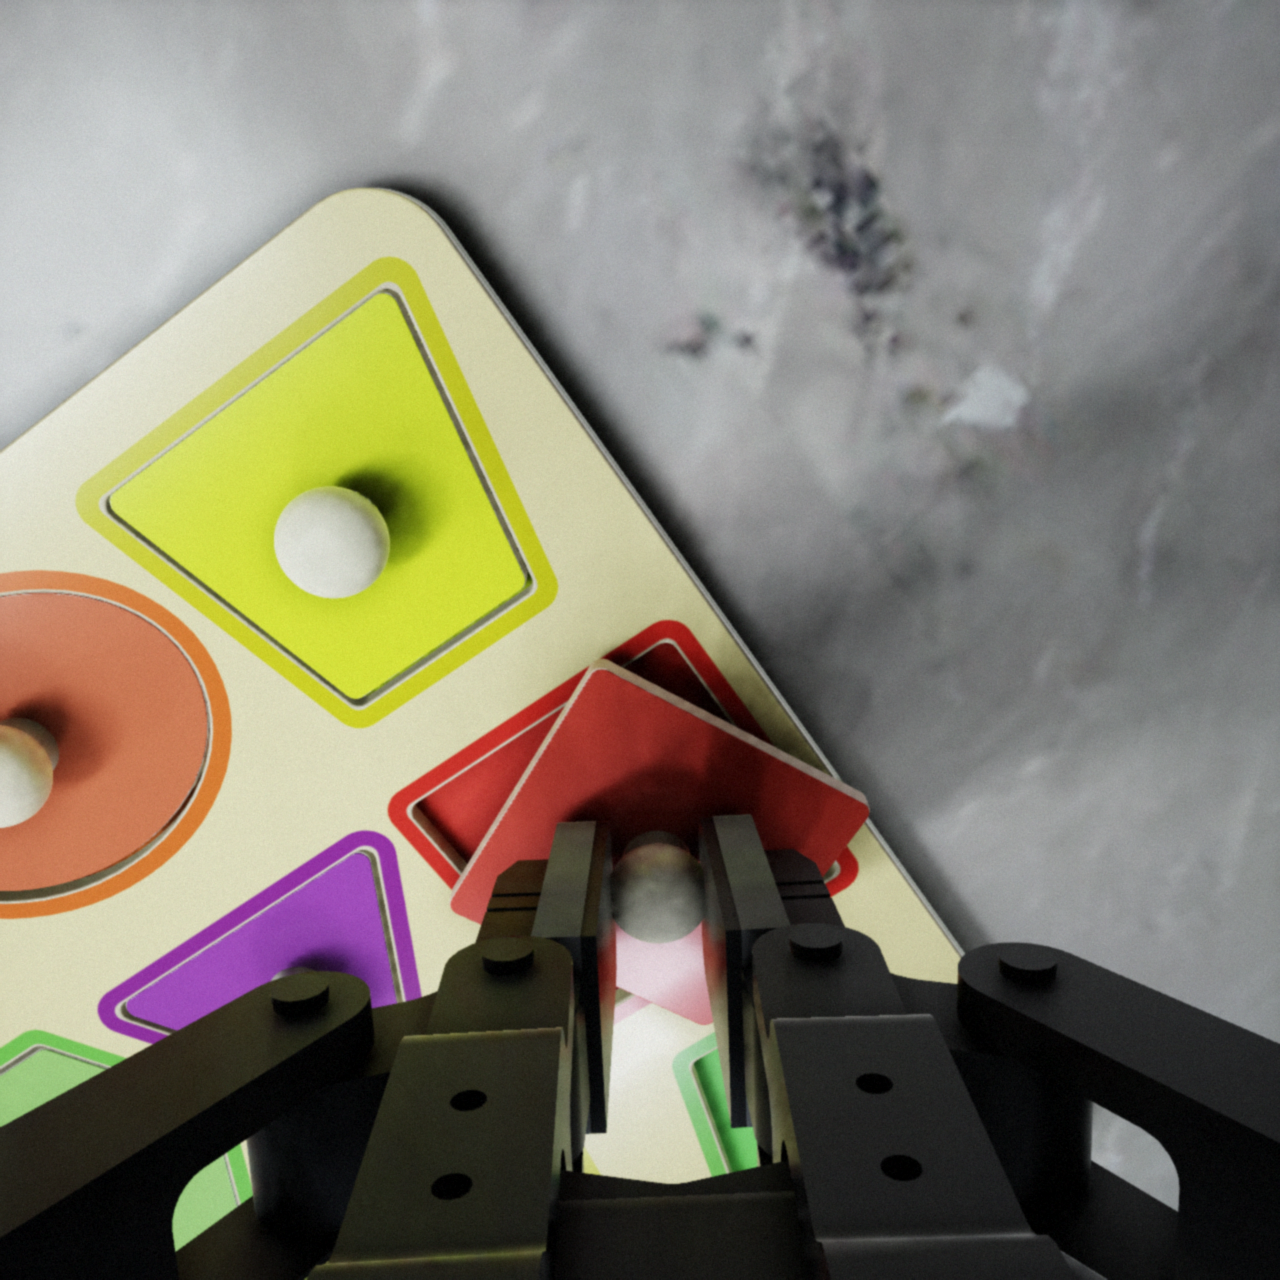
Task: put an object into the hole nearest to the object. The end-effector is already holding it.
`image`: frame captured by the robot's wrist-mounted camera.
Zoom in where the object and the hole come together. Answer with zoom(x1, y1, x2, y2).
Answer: zoom(230, 410, 980, 1160)
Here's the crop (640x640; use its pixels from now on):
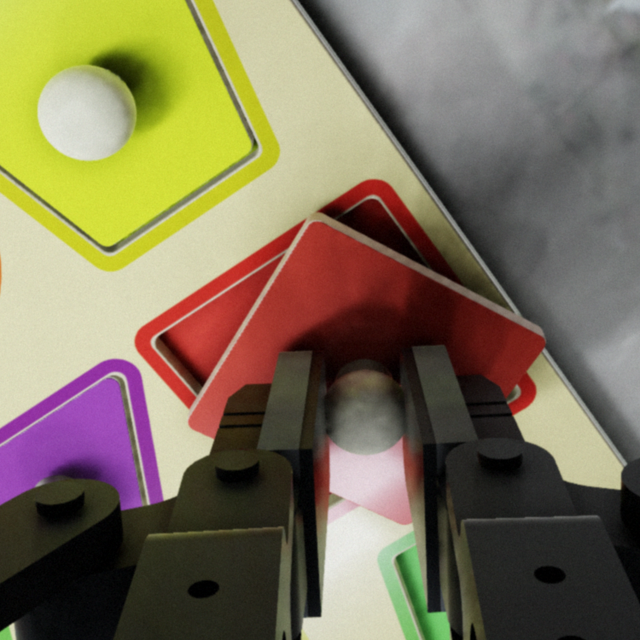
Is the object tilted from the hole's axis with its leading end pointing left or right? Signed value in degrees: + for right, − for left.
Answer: 1
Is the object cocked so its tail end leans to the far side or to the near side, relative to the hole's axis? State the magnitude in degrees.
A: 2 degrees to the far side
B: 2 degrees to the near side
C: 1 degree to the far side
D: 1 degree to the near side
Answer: A
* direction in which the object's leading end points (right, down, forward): [-0.02, -0.39, 0.92]
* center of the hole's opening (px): (339, 367)
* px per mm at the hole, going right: 6.2
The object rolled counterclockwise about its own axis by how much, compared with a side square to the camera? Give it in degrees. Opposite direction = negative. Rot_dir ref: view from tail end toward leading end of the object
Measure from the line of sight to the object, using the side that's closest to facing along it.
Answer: -33
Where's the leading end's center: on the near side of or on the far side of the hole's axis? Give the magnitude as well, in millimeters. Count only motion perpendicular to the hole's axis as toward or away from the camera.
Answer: 0 mm
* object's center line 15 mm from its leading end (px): (366, 429)
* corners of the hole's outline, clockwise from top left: (149, 341), (374, 193), (522, 393), (307, 520)
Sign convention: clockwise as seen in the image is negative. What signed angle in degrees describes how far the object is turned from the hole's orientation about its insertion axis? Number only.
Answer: 25
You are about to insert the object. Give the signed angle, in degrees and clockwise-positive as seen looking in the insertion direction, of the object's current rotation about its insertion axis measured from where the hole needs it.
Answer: -25°
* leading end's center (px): (363, 372)
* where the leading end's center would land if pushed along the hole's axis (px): (362, 365)
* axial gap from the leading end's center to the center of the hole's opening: 2 mm
